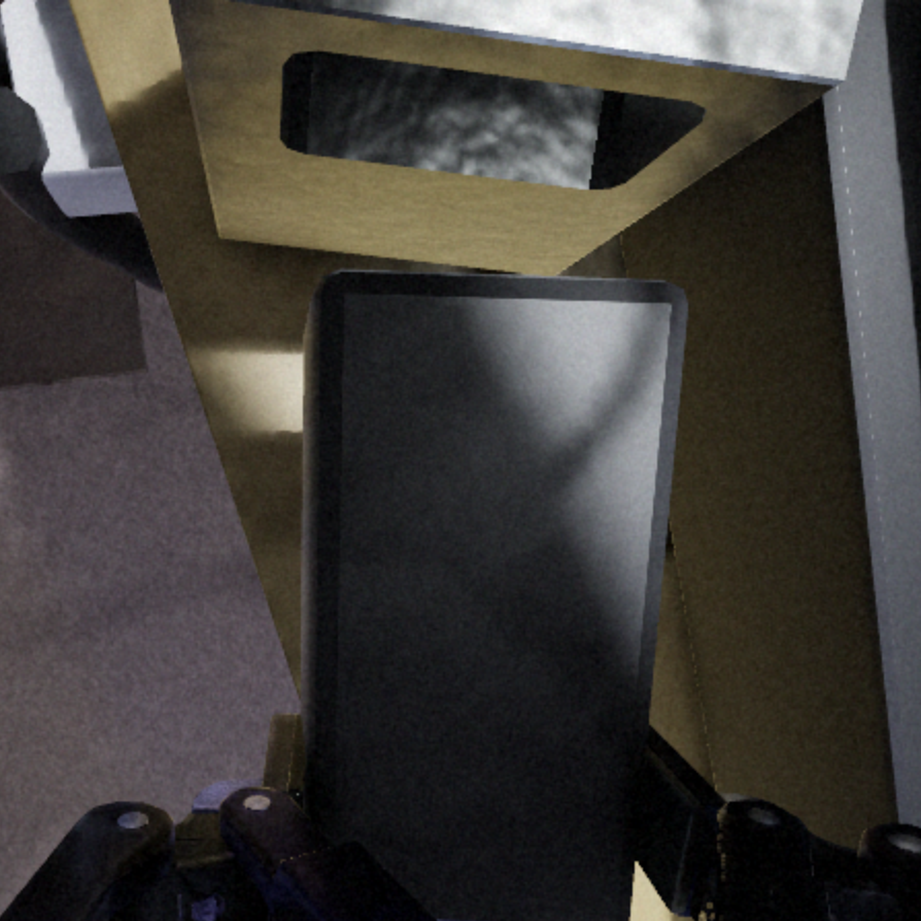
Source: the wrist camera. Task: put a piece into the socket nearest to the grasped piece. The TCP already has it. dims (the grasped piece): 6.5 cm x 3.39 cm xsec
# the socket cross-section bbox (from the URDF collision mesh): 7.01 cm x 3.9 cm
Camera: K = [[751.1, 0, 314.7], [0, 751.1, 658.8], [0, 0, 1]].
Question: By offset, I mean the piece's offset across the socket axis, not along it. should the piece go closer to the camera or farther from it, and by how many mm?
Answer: farther from the camera, 3 mm
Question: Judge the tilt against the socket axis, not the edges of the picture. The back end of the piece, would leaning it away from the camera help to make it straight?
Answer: Yes
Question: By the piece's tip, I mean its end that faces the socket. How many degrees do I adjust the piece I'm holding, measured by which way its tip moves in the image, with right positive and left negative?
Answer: 5°
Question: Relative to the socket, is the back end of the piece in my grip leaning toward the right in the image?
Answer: Yes
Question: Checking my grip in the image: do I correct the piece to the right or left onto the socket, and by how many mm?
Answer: Left, 5 mm
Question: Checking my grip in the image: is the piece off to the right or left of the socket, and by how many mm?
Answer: Right, 5 mm
